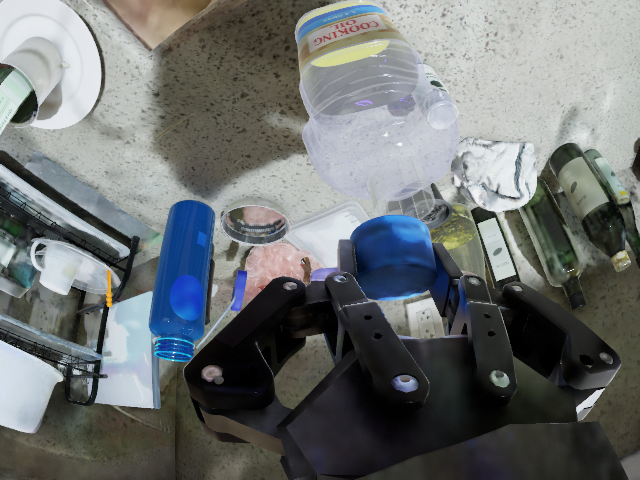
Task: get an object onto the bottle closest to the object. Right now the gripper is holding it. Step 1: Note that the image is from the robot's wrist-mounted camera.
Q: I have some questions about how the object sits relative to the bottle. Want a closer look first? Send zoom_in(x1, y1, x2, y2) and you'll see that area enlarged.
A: zoom_in(280, 160, 450, 330)
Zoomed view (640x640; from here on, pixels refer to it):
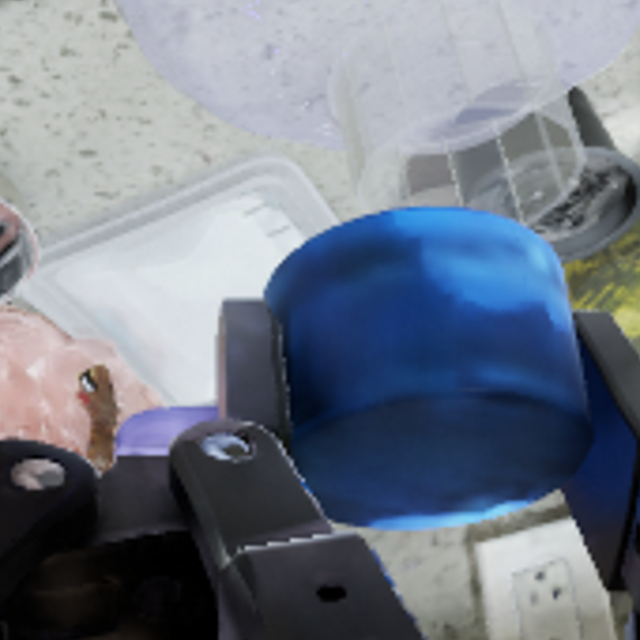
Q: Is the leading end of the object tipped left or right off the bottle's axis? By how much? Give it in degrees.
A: 4° right
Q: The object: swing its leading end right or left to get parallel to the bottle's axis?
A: Left
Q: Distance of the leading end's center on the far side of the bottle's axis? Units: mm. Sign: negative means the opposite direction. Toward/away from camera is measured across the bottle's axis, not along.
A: -8
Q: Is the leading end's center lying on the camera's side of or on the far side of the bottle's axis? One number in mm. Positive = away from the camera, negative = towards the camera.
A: -8
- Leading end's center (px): (412, 292)
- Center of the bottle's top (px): (471, 179)
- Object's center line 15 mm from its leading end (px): (423, 389)
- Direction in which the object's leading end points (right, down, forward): [0.01, -0.85, 0.53]
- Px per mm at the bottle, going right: 6.6
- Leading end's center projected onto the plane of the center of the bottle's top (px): (384, 166)
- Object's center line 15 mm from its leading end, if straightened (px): (431, 389)
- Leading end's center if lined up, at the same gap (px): (503, 302)
